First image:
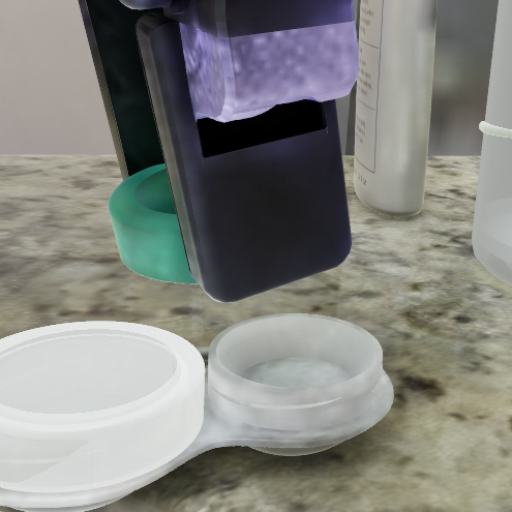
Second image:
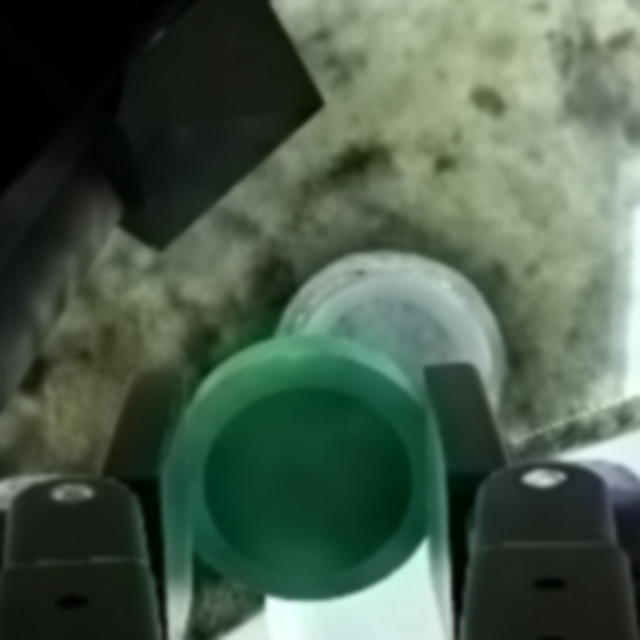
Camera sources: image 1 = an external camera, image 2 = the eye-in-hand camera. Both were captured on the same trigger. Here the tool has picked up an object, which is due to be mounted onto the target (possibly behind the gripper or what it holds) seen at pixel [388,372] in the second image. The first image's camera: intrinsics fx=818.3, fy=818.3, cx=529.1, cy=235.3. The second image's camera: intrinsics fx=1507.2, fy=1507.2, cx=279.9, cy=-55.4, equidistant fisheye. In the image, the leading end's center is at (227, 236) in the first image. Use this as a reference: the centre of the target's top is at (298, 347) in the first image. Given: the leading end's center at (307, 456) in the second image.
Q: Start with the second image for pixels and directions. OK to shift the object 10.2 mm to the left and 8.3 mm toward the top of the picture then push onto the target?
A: Not yet. That move goes the wrong way. Tilt the object's tail end 11° toward the top of the picture, pivoting on its leading end. Shift the object 10.2 mm to the right and 8.3 mm toward the top of the picture. Then guide it straight on.
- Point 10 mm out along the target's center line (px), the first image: (302, 290)
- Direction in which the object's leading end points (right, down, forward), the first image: [-0.01, 0.90, 0.44]
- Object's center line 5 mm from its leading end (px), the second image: (307, 471)
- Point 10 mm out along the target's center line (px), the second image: (391, 381)
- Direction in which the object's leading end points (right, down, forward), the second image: [0.01, -0.02, 1.00]
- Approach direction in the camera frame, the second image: [0.03, 0.17, 0.98]
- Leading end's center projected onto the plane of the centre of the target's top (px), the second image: (309, 436)
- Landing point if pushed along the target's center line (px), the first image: (224, 329)
